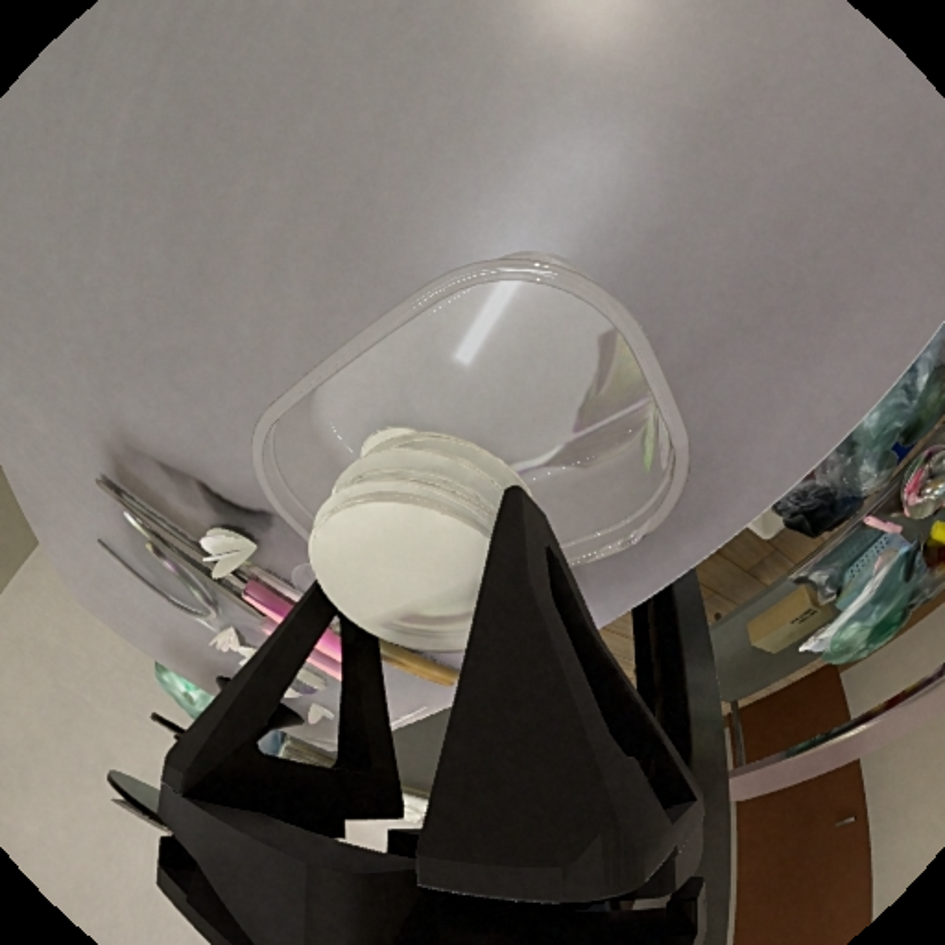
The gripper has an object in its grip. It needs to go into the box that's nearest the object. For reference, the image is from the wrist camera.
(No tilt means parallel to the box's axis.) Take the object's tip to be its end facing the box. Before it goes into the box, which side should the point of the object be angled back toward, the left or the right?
It should be angled back toward the left.
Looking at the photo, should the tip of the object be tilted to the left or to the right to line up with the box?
To the left.
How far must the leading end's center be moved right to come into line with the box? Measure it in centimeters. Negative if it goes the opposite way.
-0.07
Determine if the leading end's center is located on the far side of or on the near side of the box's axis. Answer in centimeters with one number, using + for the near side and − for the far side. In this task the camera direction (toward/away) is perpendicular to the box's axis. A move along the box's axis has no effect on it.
-0.07
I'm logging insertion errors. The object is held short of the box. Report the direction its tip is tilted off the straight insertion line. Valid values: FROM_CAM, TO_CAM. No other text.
FROM_CAM
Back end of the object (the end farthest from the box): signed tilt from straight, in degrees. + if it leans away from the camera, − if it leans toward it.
-5°
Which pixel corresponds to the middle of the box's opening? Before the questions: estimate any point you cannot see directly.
(443, 487)
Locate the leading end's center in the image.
(438, 510)
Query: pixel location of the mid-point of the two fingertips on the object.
(426, 539)
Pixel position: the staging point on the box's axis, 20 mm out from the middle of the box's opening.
(427, 535)
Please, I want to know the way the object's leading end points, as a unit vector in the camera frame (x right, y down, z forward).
[0.17, -0.53, 0.83]
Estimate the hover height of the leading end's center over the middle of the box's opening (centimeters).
0.92
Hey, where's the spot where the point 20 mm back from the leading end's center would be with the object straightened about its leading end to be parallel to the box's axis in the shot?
(420, 564)
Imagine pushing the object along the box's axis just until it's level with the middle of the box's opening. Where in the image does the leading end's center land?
(445, 489)
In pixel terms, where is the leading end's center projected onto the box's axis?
(436, 508)
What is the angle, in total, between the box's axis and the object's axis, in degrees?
6
